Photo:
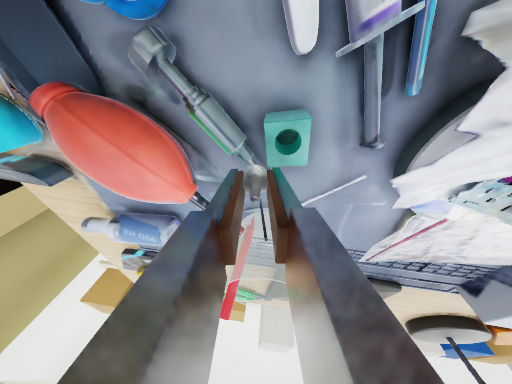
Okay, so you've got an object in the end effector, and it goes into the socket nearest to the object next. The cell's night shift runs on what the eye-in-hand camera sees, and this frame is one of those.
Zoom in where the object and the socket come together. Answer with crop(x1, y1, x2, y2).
crop(130, 90, 310, 270)
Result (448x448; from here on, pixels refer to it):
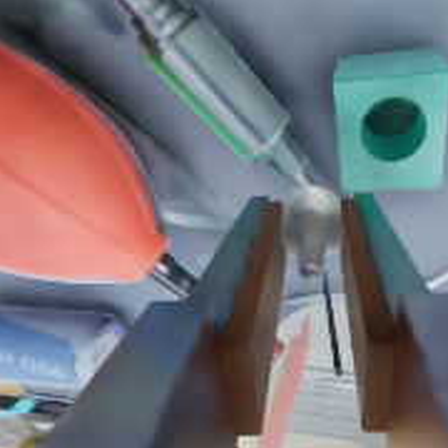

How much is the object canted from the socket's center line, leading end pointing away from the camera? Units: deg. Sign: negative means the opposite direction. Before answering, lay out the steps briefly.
If it were straight, the object would be seen about 33° from end-on
It's seen about 34° from end-on
Its rear end leans 34 - 33 = 1° away from the camera, so its leading end points toward the camera
=> -1

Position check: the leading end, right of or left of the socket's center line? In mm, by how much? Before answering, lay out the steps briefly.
Leading end at (312, 211), socket at (393, 131)
Gap along the axis ≈ 22.5 mm
Pushed straight in, it lands at (322, 166)
Its miss has a component of 67.9 px left
Scale that way ≈ 3.91 px/mm
Offset = 67.9 / 3.91 = 17.4 mm
=> left, 17.4 mm

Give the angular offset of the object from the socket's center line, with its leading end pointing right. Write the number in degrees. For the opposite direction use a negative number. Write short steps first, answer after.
Leading end at (312, 211)
30 mm back along its center line: (308, 315)
If it were straight, that would be at (290, 310)
The difference has a component of 18.5 px right
At about 6.2 px/mm, that's 18.5 / 6.2 = 3.0 mm
Its rear end leans asin(3.0 / 30) = 6° that way, so its leading end points left
=> -6

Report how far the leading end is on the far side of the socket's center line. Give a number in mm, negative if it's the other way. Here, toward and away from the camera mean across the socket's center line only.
10.4

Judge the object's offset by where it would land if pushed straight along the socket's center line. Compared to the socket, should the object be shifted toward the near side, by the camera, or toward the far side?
Toward the near side, 10.4 mm.
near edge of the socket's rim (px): (397, 96)
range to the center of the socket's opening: 10.0 cm
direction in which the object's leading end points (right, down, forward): [0.02, -0.64, 0.77]
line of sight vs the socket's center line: 21°
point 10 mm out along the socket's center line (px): (395, 147)
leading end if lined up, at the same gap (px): (398, 172)
